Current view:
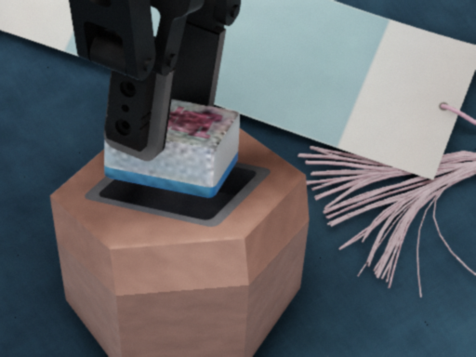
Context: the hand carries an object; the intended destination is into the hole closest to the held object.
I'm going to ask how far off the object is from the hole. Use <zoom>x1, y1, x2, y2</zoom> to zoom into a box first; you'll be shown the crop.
<zoom>80, 10, 370, 300</zoom>
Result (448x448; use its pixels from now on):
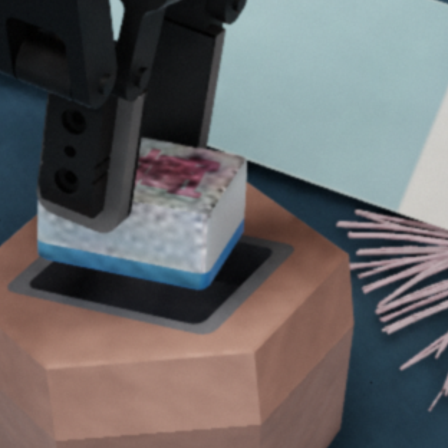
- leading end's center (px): (141,245)
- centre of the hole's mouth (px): (150,268)
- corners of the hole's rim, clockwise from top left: (23,287), (104,214), (277,249), (200,325)
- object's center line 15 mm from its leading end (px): (143,191)
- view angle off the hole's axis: 60 degrees
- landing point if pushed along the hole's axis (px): (143,260)
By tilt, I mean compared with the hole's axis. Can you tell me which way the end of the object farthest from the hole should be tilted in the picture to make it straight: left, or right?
Left
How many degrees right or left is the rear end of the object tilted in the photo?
7° right.
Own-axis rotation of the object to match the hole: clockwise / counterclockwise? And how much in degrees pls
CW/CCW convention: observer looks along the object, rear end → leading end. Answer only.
12 degrees clockwise
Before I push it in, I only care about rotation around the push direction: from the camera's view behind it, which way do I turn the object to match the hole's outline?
Clockwise
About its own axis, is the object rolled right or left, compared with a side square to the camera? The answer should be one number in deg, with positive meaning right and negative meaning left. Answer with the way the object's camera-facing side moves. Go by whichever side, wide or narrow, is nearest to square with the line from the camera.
-18
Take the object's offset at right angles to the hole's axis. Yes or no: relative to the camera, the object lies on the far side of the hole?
Yes
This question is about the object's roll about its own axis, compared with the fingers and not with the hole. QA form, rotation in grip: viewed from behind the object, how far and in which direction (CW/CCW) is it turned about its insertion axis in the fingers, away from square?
10° CCW
